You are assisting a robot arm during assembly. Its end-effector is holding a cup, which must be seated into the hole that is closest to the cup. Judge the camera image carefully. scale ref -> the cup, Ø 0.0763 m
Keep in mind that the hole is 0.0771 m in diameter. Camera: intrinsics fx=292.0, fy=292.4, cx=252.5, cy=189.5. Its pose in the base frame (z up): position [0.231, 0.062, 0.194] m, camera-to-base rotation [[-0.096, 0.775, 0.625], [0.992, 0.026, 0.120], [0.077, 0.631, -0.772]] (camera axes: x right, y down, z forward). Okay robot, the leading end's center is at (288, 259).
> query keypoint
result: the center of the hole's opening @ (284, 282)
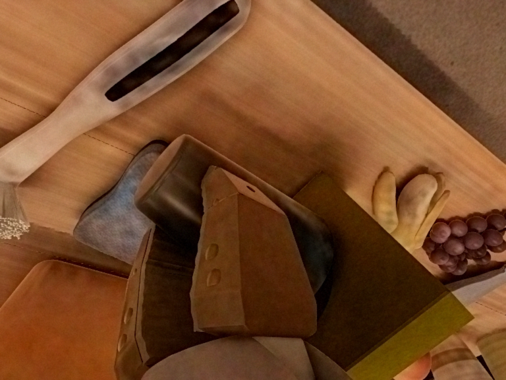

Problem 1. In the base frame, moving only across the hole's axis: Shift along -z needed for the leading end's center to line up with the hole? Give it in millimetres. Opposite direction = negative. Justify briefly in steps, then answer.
Move toward the bottom of the picture ≈ 14.3 mm, along [0.59, -0.53, 0.61]
Move to the far side ≈ 0.3 mm, along [0.46, -0.41, -0.79]
z: 14.3 × 0.61 + 0.3 × -0.79 = 8.5 mm
=> -8.5
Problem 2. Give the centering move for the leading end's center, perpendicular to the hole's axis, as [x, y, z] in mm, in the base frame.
[8.6, -7.7, 8.5]
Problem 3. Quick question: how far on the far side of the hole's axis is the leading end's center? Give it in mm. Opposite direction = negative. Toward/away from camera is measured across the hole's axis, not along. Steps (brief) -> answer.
Leading end at (288, 259), hole at (284, 282)
Gap along the axis ≈ 8.2 mm
Pushed straight in, it lands at (295, 264)
Its miss has a component of 0.4 px to the near side
Scale that way ≈ 1.05 px/mm
Offset = 0.4 / 1.05 = 0.4 mm
=> -0.4
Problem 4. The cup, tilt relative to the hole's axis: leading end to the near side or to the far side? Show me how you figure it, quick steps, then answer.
Leading end at (288, 259)
50 mm back along its center line: (235, 223)
If it were straight, that would be at (237, 225)
The difference has a component of 3.7 px to the far side
At about 0.86 px/mm, that's 3.7 / 0.86 = 4.3 mm
Its back end leans asin(4.3 / 50) = 5° that way, so its leading end points to the near side
=> near side
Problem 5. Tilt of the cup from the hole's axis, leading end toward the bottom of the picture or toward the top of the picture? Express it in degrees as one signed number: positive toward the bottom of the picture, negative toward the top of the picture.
1
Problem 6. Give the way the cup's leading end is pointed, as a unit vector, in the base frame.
[0.63, 0.77, 0.07]
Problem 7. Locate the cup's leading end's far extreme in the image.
(262, 244)
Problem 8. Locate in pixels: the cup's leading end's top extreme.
(316, 213)
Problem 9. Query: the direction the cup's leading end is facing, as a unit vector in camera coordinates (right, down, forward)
[0.71, 0.56, 0.43]
